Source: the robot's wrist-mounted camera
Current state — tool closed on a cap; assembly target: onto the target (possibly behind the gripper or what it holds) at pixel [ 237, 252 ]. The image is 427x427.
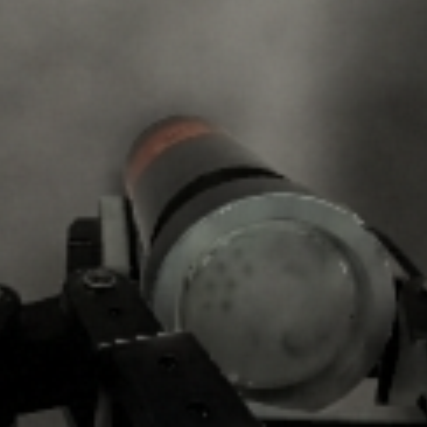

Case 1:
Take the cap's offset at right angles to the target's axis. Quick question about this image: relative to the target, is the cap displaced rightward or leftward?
It's displaced leftward.

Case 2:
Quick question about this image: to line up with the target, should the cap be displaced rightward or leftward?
It should be displaced rightward.

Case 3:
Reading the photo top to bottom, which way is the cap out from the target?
Toward the top

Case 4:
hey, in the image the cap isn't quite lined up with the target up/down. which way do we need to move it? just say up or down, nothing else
down
